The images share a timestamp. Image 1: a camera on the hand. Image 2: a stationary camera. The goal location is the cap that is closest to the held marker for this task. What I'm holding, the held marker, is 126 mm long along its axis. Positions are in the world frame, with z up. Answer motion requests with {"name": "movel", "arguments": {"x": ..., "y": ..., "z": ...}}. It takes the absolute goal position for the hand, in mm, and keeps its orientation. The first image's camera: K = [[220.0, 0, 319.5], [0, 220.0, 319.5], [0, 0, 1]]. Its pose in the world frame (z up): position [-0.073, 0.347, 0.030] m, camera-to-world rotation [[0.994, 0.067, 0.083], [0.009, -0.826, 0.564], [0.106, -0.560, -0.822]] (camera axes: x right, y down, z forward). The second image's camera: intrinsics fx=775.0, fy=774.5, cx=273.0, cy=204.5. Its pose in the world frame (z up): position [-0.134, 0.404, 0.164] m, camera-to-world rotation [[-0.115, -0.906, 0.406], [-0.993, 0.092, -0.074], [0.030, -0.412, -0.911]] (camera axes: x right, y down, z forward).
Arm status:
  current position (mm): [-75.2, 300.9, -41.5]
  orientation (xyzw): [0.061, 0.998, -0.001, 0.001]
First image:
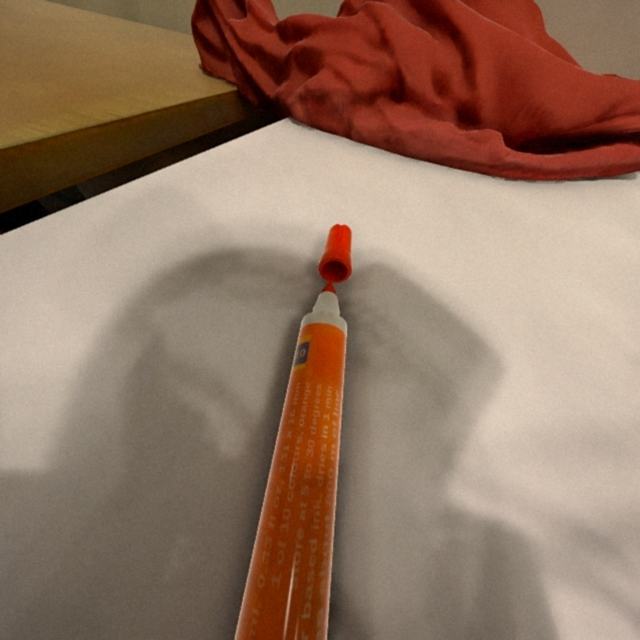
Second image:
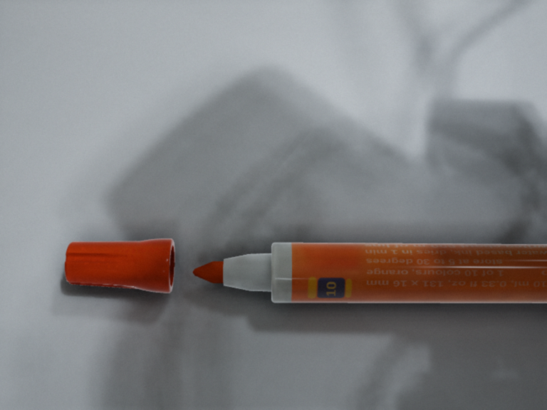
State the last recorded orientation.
[0.061, 0.998, -0.001, 0.001]
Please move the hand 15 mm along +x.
{"name": "movel", "arguments": {"x": -60.2, "y": 300.9, "z": -41.5}}
